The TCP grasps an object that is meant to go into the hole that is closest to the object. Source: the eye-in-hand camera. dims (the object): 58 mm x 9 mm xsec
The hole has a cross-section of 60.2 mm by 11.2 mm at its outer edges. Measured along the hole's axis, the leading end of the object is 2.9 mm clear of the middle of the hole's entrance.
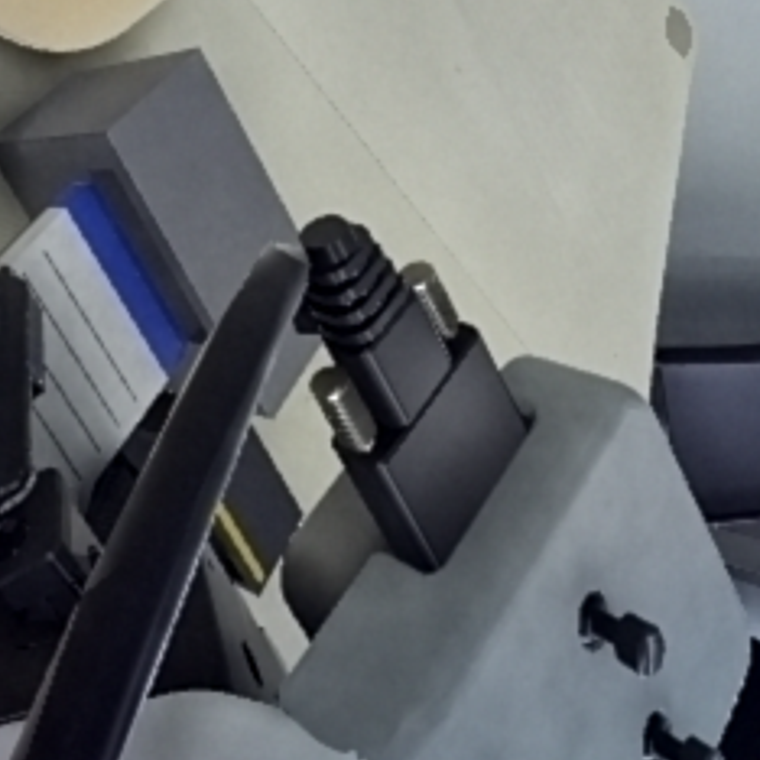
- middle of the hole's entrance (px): (151, 259)
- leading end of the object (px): (134, 261)
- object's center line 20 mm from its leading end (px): (91, 313)
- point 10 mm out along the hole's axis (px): (130, 283)
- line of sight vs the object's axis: 61 degrees
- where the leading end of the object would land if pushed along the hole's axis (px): (141, 254)
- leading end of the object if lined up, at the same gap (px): (145, 266)

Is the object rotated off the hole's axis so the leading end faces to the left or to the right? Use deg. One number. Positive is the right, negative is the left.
-2

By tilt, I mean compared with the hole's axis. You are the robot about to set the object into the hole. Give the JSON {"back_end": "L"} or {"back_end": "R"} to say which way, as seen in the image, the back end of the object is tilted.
{"back_end": "R"}

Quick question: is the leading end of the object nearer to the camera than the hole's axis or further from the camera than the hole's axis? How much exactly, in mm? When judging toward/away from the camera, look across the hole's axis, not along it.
2.5 mm further

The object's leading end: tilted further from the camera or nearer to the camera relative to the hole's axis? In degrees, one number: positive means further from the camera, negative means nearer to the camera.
1

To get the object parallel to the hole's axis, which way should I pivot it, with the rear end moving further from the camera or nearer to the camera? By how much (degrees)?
1 degree further
